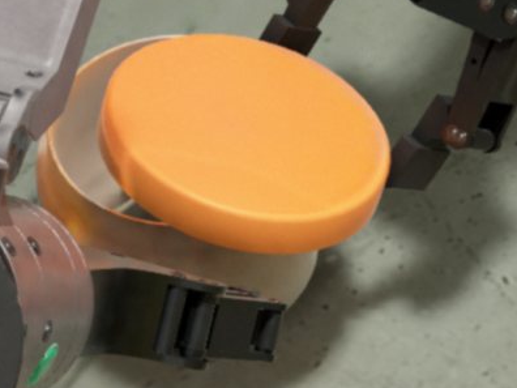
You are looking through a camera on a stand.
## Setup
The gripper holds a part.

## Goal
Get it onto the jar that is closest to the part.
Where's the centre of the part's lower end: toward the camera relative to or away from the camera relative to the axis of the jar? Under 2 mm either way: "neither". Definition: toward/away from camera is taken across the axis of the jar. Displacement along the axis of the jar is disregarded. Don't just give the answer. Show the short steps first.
Lower end at [239, 156], jar at [177, 128]
Gap along the axis ≈ 13.7 mm
Pushed straight on, it lands at [239, 186]
Its miss has a component of 57.8 px toward the camera
Scale that way ≈ 2.36 px/mm
Offset = 57.8 / 2.36 = 24.5 mm
Answer: Toward
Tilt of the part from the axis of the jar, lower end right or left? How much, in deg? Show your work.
Lower end at [239, 156]
10 mm back along its center line: [247, 131]
If it were straight, that would be at [239, 134]
The difference has a component of 7.7 px right
At about 3.27 px/mm, that's 7.7 / 3.27 = 2.4 mm
Its rear end leans asin(2.4 / 10) = 14° that way, so its lower end points left
Answer: Left, 14°
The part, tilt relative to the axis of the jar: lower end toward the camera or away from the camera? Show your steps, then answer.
Lower end at [239, 156]
10 mm back along its center line: [247, 131]
If it were straight, that would be at [239, 134]
The difference has a component of 3.7 px away from the camera
At about 2.4 px/mm, that's 3.7 / 2.4 = 1.5 mm
Its rear end leans asin(1.5 / 10) = 9° that way, so its lower end points toward the camera
Answer: Toward
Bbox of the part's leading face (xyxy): [97, 65, 380, 253]
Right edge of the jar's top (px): [310, 128]
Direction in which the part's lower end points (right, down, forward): [-0.25, 0.76, 0.60]
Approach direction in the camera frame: [-0.01, 0.67, 0.74]
